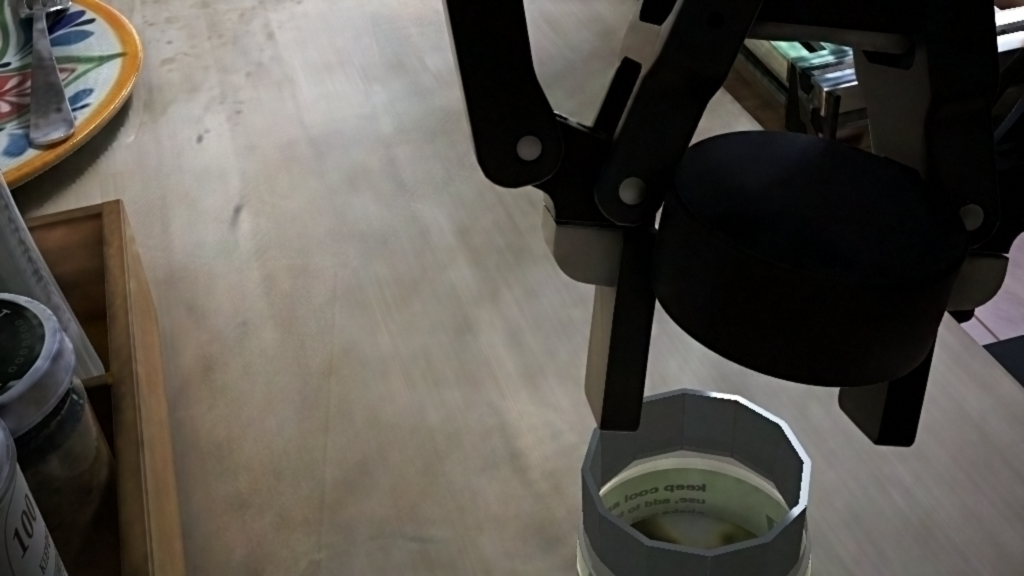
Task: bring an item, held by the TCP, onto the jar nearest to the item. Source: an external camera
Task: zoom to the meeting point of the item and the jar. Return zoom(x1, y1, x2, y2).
zoom(440, 16, 1000, 576)
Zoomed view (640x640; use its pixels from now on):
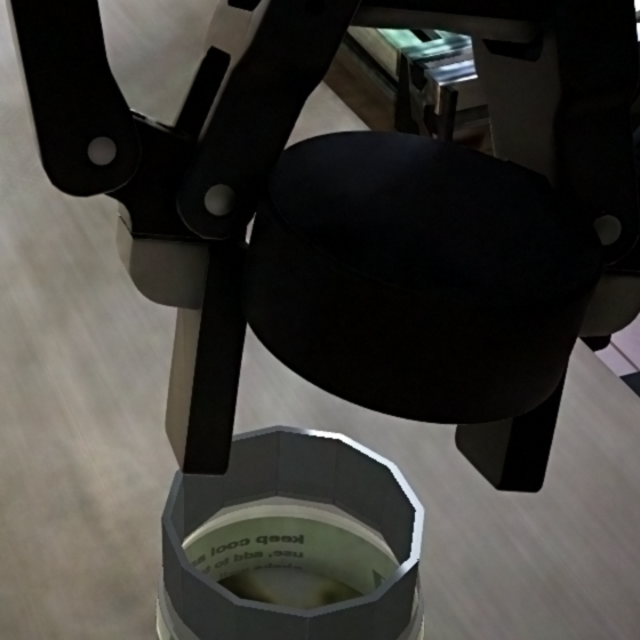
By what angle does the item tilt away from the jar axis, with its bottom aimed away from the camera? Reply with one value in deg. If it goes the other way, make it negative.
-4
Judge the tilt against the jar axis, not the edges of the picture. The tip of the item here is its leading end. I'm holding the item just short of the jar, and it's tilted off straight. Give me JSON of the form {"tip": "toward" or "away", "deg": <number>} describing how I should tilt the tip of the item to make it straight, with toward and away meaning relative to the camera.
{"tip": "away", "deg": 4}
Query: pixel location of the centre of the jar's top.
(293, 513)
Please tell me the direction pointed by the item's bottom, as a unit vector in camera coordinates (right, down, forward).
[-0.12, 0.81, 0.58]
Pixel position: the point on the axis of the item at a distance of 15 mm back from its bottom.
(425, 238)
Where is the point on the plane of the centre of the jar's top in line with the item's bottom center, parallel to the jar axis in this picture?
(379, 493)
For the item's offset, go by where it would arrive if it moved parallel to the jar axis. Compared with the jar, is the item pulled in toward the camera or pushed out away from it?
Pushed out
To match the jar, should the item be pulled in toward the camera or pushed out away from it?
Pulled in
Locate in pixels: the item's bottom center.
(398, 322)
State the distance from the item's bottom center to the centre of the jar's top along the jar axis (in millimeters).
36 mm
